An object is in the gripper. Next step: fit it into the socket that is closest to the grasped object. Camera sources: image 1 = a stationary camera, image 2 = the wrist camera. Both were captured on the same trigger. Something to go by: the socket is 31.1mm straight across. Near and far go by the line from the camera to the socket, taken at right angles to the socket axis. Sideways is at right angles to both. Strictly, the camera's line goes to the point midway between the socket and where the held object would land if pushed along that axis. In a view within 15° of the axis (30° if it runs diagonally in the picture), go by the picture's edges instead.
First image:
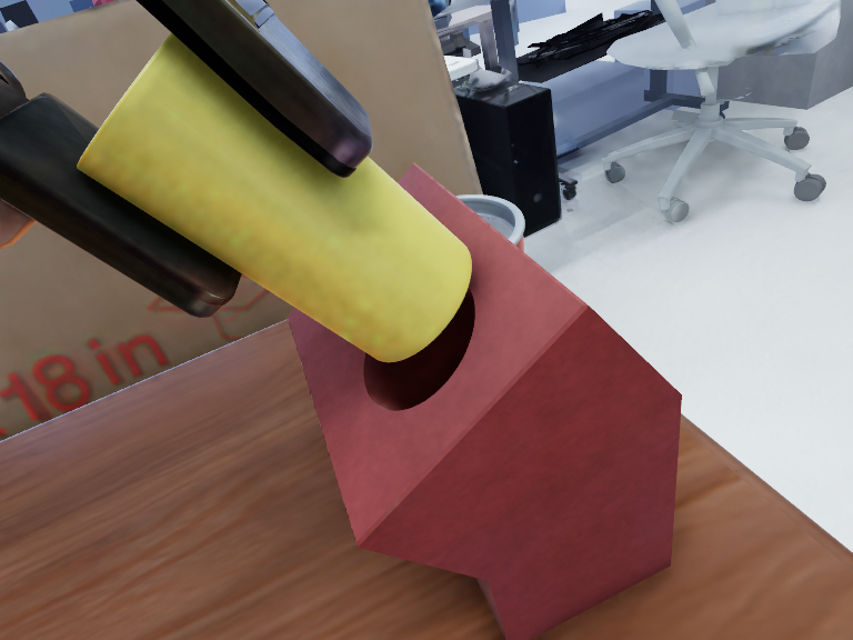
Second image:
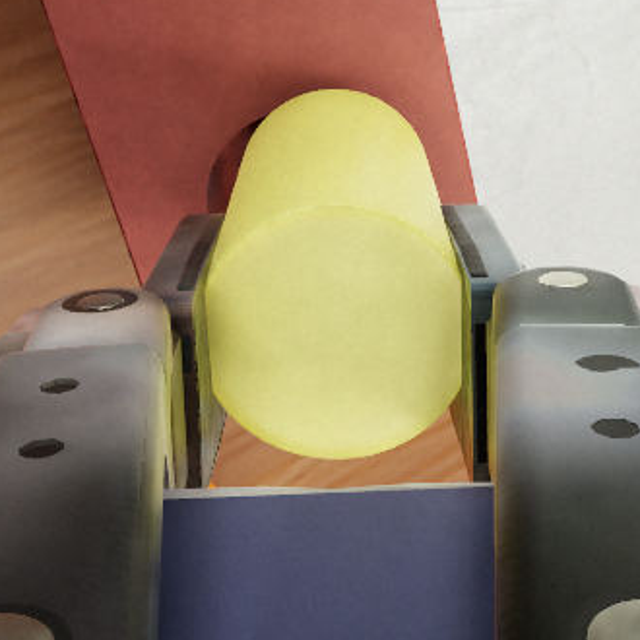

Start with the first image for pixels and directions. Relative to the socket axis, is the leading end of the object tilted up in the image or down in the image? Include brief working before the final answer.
Leading end at [416, 299]
50 mm back along its center line: [195, 129]
If it were straight, that would be at [189, 141]
The difference has a component of 13.9 px up in the image
At about 6.58 px/mm, that's 13.9 / 6.58 = 2.1 mm
Its back end leans asin(2.1 / 50) = 2° that way, so its leading end points down in the image
Final answer: Down

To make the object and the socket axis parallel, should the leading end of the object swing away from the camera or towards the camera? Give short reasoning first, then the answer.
Leading end at [416, 299]
50 mm back along its center line: [195, 129]
If it were straight, that would be at [189, 141]
The difference has a component of 3.5 px away from the camera
At about 1.04 px/mm, that's 3.5 / 1.04 = 3.4 mm
Its back end leans asin(3.4 / 50) = 4° that way, so its leading end points towards the camera
Final answer: Away

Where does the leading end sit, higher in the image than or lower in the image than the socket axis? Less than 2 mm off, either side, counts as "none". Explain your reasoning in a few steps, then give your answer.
Leading end at [416, 299], socket at [415, 339]
Gap along the axis ≈ 3.9 mm
Pushed straight in, it lands at [429, 307]
Its miss has a component of 33.7 px up in the image
Scale that way ≈ 4.8 px/mm
Offset = 33.7 / 4.8 = 7.0 mm
Final answer: Higher
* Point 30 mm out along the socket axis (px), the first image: [297, 265]
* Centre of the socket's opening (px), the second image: [301, 202]
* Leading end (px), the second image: [334, 181]
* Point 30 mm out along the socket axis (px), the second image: [294, 283]
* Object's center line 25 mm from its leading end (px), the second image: [334, 233]
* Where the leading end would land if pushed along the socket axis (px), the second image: [334, 173]
